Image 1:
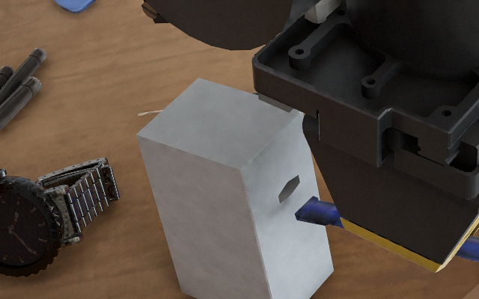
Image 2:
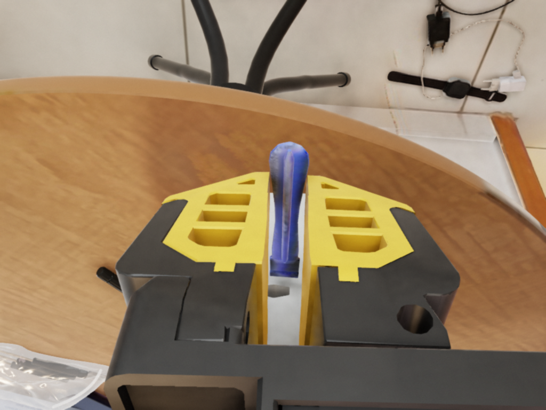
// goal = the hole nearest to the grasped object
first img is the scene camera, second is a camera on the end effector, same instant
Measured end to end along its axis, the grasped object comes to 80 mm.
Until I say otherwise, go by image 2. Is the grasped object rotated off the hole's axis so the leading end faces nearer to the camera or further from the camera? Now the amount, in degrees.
9.0 degrees further
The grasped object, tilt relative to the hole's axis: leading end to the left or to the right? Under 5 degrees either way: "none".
none
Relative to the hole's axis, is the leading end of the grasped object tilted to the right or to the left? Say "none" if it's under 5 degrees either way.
none
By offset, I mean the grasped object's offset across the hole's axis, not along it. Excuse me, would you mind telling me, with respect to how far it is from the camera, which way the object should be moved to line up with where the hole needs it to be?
Nearer the camera
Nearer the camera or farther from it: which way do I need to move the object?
Nearer the camera.
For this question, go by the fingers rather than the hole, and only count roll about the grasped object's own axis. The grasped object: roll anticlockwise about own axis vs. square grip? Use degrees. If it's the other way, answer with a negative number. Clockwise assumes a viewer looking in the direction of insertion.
-2.2
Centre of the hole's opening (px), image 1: (289, 188)
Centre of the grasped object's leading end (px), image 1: (304, 207)
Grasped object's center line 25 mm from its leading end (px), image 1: (361, 220)
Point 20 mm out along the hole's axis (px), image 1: (335, 204)
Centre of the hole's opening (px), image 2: (273, 291)
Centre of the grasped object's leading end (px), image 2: (284, 273)
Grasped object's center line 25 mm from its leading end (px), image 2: (285, 244)
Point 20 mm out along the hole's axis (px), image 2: (273, 263)
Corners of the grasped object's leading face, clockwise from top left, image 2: (270, 269), (298, 271), (298, 278), (269, 276)
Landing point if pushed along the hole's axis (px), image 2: (284, 285)
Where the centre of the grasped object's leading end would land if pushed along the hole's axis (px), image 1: (283, 200)
